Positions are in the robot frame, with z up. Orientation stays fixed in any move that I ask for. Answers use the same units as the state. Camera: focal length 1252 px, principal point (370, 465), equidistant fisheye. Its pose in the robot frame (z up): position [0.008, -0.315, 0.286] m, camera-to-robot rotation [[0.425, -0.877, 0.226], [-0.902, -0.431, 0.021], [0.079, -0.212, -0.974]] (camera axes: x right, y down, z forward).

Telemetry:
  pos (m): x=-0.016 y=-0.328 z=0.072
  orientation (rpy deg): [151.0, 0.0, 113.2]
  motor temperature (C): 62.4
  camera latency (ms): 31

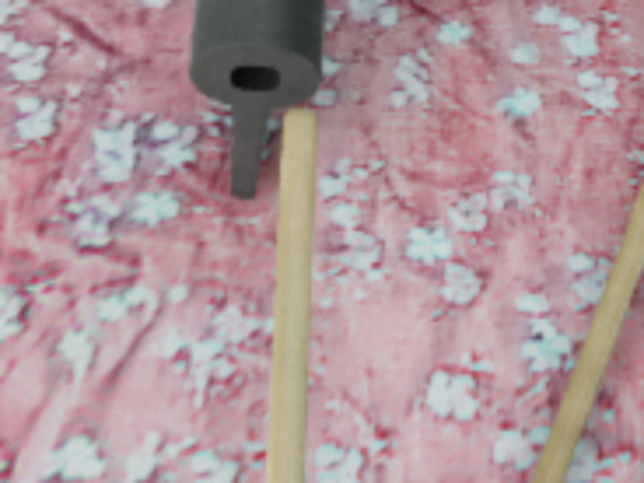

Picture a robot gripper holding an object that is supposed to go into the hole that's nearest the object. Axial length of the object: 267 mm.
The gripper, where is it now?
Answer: x=-0.016 y=-0.328 z=0.072
